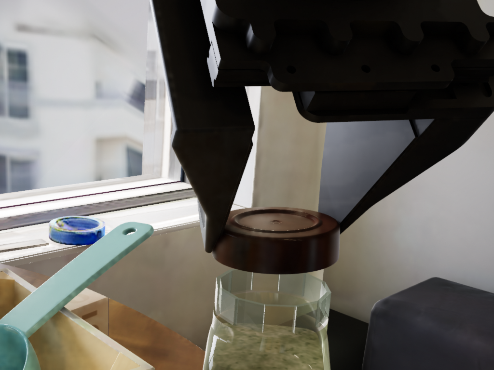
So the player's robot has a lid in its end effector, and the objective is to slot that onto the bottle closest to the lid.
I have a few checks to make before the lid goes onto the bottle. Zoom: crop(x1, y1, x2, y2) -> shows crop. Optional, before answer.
crop(160, 170, 360, 370)
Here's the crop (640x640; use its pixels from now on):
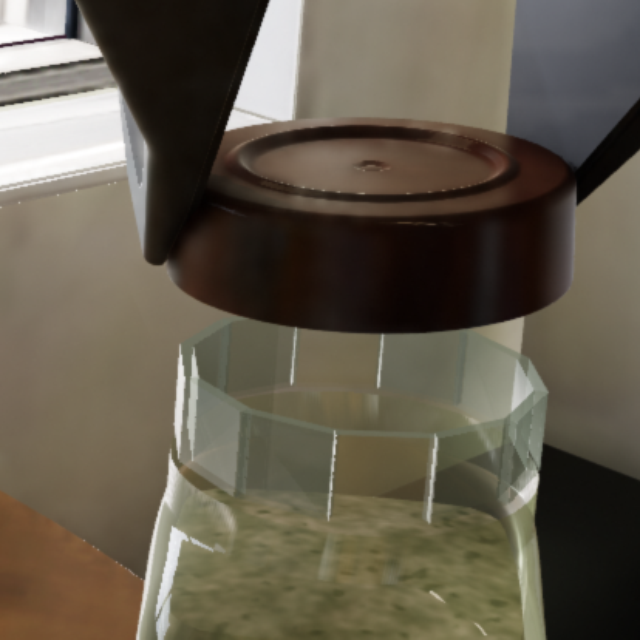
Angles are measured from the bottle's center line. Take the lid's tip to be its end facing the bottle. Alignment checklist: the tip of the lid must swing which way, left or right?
left
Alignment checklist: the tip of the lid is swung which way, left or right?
right
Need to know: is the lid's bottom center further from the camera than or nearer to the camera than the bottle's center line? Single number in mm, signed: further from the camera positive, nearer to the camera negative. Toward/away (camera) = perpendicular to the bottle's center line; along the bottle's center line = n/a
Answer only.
13.6
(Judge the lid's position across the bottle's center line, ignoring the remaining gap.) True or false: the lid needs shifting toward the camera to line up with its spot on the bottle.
True
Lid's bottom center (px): (368, 268)
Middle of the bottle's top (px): (362, 367)
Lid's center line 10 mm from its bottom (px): (370, 180)
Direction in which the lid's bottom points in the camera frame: [-0.01, 0.98, 0.21]
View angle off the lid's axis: 73 degrees
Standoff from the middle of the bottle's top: 6.6 mm
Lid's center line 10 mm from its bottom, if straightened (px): (376, 181)
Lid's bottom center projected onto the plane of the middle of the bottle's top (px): (363, 325)
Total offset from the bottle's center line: 13.6 mm
